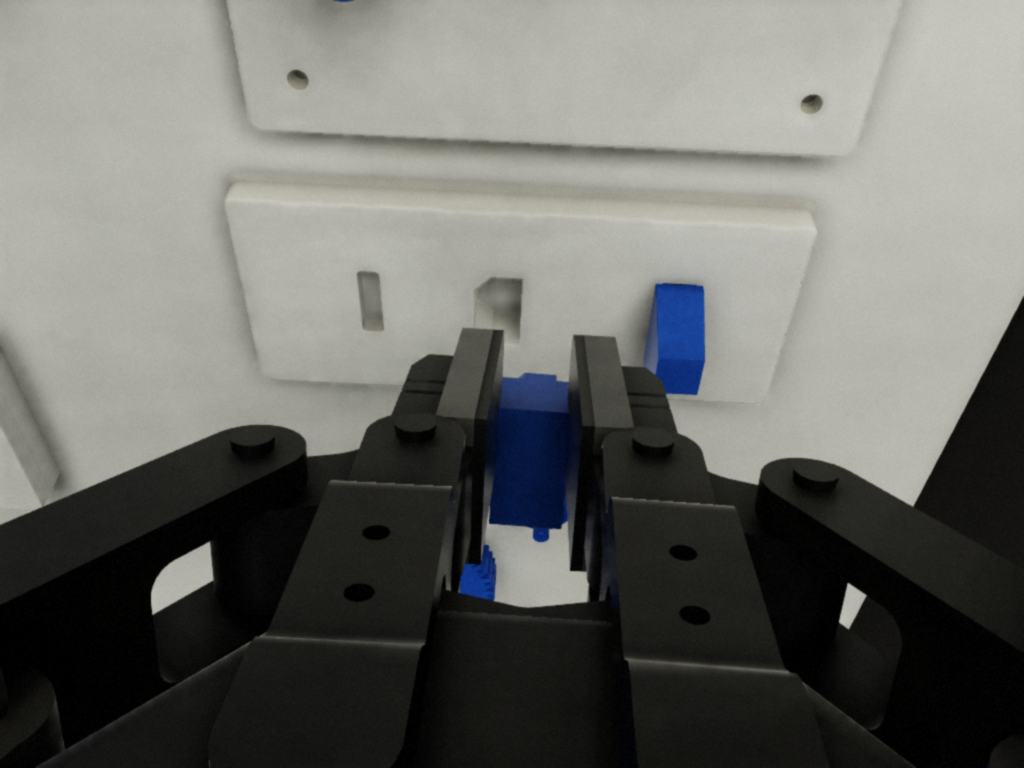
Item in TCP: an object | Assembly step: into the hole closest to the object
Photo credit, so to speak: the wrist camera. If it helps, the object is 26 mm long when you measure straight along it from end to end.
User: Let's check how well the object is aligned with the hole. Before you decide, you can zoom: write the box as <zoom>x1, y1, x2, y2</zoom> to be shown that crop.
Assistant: <zoom>210, 210, 700, 700</zoom>
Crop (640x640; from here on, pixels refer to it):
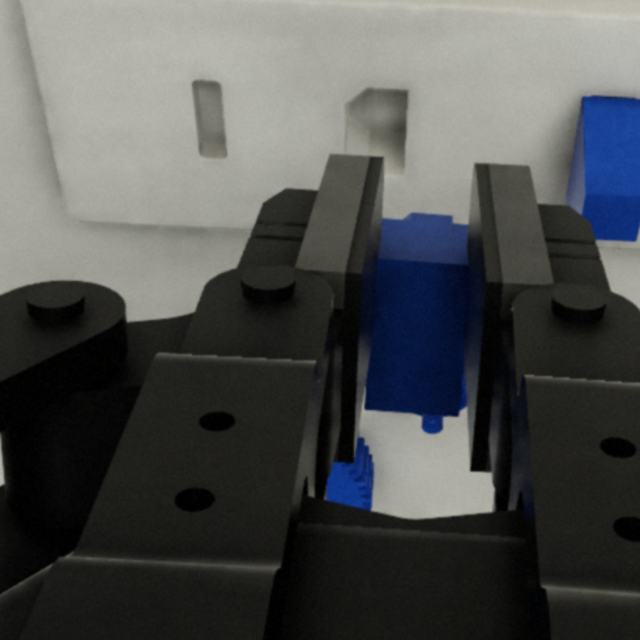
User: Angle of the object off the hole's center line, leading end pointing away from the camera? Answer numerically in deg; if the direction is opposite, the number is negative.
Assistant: +25.9
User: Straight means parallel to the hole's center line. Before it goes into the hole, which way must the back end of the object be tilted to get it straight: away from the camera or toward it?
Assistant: The back end must be tilted 25.9° away from the camera.
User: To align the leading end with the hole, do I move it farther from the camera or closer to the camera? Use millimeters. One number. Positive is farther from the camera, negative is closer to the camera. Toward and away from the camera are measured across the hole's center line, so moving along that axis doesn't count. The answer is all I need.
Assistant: +0.6
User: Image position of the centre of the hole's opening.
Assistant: (375, 133)
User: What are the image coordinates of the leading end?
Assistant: (420, 267)
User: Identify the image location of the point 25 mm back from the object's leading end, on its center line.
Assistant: (417, 336)
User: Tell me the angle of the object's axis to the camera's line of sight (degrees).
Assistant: 20.7°
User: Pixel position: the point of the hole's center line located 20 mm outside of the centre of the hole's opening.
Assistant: (367, 219)
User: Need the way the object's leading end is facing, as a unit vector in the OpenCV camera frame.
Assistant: [0.04, -0.32, 0.95]
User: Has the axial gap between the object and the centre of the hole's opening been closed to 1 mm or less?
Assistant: No
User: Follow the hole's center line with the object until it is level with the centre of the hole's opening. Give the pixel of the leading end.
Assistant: (426, 134)
